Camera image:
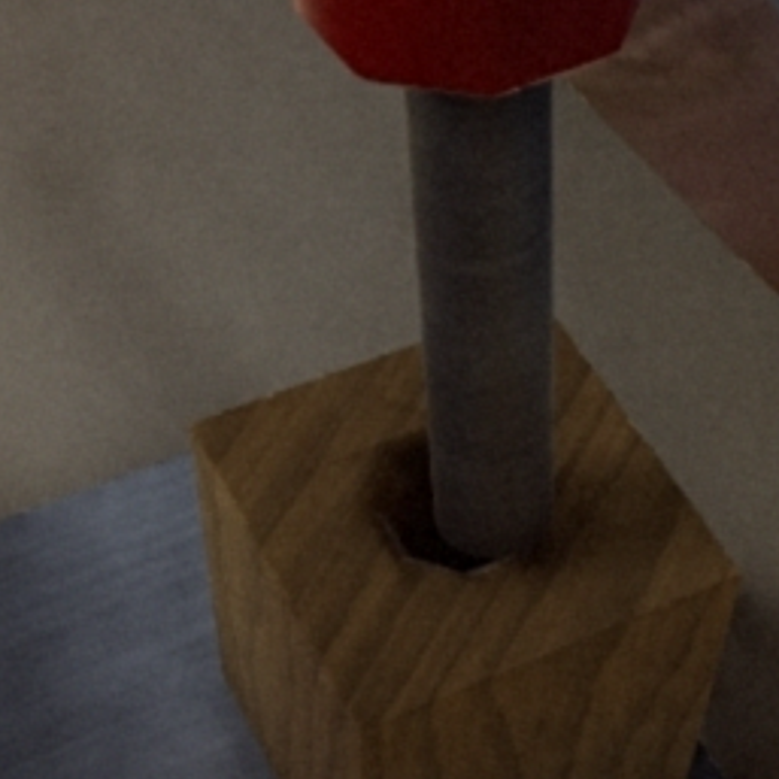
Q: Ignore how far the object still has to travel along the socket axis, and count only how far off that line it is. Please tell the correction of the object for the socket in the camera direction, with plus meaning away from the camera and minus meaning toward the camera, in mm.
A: +3 mm

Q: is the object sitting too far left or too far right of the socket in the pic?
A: too far right

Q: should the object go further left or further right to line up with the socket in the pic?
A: further left

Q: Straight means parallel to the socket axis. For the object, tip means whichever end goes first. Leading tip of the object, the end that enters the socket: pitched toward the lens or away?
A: Toward the lens

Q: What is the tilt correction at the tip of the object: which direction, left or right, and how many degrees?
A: Left, 5°
